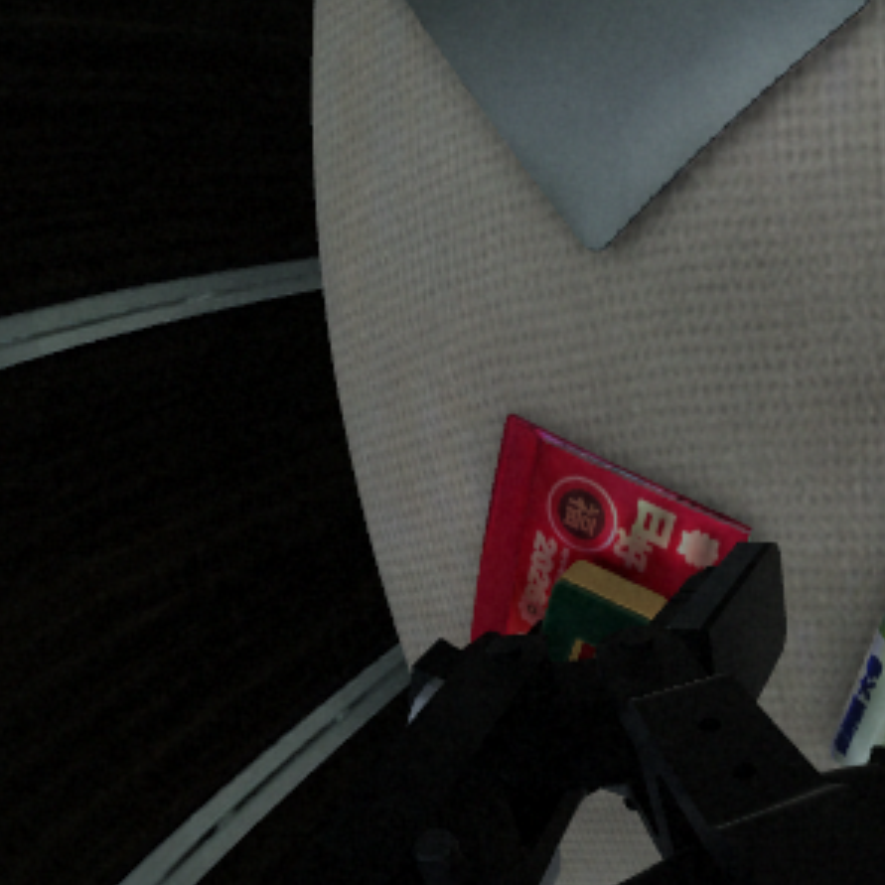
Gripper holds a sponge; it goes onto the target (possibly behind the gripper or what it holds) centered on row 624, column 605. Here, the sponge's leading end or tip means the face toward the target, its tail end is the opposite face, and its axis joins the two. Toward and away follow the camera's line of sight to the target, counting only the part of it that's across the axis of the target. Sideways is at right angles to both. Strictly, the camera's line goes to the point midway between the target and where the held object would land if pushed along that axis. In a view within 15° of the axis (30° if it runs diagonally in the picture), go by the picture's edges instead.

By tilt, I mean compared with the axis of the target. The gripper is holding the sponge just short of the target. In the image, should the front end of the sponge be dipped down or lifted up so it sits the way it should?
down

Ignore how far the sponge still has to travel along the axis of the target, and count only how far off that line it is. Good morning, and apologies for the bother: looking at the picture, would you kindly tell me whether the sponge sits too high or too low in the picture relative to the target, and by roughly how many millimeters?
Too low, by 8.4 mm

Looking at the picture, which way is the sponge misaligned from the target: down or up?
Down

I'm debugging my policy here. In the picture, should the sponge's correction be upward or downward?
Upward

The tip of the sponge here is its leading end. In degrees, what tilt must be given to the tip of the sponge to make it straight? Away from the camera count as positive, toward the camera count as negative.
-4°

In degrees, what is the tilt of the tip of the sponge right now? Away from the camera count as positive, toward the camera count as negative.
+4°

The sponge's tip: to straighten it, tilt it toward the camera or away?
Toward, by 4°.

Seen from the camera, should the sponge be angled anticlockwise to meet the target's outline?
Yes

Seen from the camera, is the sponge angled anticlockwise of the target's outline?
No

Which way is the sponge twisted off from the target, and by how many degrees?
Clockwise, 4°
